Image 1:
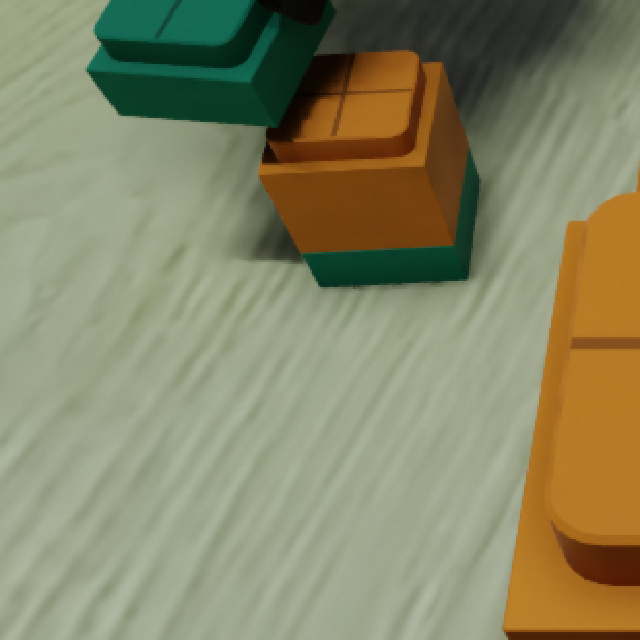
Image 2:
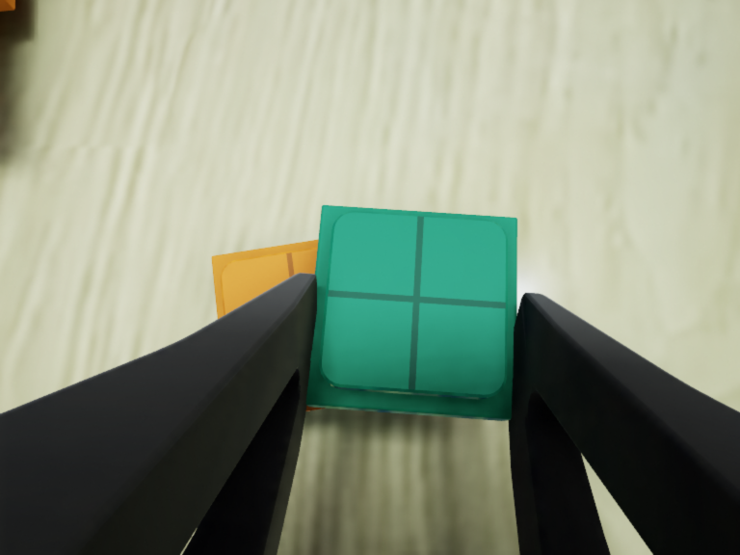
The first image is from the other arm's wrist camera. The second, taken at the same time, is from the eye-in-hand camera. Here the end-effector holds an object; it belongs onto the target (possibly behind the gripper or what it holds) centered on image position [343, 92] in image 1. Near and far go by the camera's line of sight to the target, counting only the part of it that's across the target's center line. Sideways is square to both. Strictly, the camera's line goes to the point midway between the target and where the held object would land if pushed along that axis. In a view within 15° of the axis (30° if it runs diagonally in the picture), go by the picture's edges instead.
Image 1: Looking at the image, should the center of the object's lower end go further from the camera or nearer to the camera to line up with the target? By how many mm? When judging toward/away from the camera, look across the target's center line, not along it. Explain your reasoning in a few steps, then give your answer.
Leading end at (230, 62), target at (343, 92)
Gap along the axis ≈ 5.1 mm
Pushed straight on, it lands at (243, 87)
Its miss has a component of 35.0 px further from the camera
Scale that way ≈ 3.16 px/mm
Offset = 35.0 / 3.16 = 11.1 mm
=> 11.1 mm nearer
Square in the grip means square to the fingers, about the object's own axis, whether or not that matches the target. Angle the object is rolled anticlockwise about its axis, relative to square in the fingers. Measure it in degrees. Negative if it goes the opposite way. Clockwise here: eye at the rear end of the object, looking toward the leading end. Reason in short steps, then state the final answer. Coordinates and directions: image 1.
Across its leading end, its midline runs from (154, 57) to (308, 68)
Square in the fingers, that would run from (154, 56) to (307, 69)
So it's rolled about 1° anticlockwise
=> 1
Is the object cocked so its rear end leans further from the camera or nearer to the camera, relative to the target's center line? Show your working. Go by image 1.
Leading end at (230, 62)
10 mm back along its center line: (200, 12)
If it were straight, that would be at (203, 9)
The difference has a component of 1.4 px nearer to the camera
At about 3.12 px/mm, that's 1.4 / 3.12 = 0.4 mm
Its rear end leans asin(0.4 / 10) = 2° that way, so its leading end points further from the camera
=> nearer
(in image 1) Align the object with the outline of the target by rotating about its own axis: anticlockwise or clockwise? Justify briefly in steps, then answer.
Across its leading end, its midline runs from (154, 57) to (308, 68)
Matched to the target, that would run from (148, 69) to (312, 55)
So it's rolled about 13° clockwise
=> anticlockwise
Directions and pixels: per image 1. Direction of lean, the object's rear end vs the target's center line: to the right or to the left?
left
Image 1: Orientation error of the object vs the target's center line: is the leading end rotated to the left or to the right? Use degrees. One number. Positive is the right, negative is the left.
4
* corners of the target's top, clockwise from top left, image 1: (286, 53), (421, 47), (405, 135), (259, 142)
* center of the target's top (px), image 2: (297, 321)
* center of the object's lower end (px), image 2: (410, 318)
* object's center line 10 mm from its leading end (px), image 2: (414, 305)
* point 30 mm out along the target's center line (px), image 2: (259, 295)
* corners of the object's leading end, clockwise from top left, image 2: (326, 224), (504, 236), (502, 421), (308, 406)
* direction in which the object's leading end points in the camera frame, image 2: [0.00, 0.26, 0.96]
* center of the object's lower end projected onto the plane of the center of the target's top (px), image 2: (409, 321)
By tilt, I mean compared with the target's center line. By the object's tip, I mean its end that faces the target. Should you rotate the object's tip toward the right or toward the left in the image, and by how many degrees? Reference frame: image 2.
Toward the right, 2°
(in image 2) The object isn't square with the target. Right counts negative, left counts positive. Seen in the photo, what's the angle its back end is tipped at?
-2°
